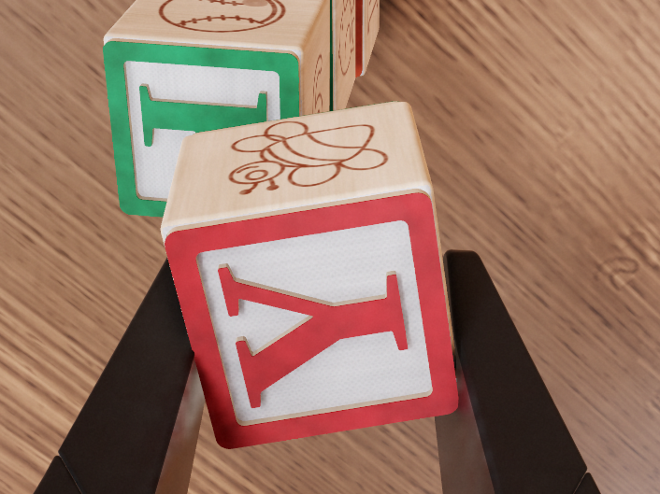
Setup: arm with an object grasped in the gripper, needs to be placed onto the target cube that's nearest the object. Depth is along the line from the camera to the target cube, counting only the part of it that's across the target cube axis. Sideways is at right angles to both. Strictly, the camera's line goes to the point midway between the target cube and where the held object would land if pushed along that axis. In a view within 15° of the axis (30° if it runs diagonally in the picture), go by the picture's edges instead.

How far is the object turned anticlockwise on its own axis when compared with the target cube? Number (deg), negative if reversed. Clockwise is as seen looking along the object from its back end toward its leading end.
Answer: 10.0

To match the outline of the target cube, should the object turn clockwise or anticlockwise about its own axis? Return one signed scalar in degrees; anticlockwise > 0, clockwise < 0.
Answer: -10.0

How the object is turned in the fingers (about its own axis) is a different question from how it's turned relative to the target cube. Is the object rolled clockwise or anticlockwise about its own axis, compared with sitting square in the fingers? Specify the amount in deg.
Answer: anticlockwise, 13.3 degrees

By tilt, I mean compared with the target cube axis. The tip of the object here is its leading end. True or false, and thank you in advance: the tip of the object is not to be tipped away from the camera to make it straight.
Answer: True

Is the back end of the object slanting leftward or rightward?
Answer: It slants rightward.
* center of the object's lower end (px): [314, 216]
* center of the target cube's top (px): [204, 138]
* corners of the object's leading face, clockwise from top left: [183, 133], [407, 97], [434, 292], [230, 325]
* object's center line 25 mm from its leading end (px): [318, 307]
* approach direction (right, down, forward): [0.09, -0.53, 0.84]
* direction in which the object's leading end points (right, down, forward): [-0.08, -0.46, 0.88]

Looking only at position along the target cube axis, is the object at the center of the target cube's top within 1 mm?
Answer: no
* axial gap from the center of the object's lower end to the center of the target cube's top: 20.1 mm
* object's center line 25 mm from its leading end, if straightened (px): [281, 321]
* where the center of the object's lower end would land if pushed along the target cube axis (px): [335, 151]
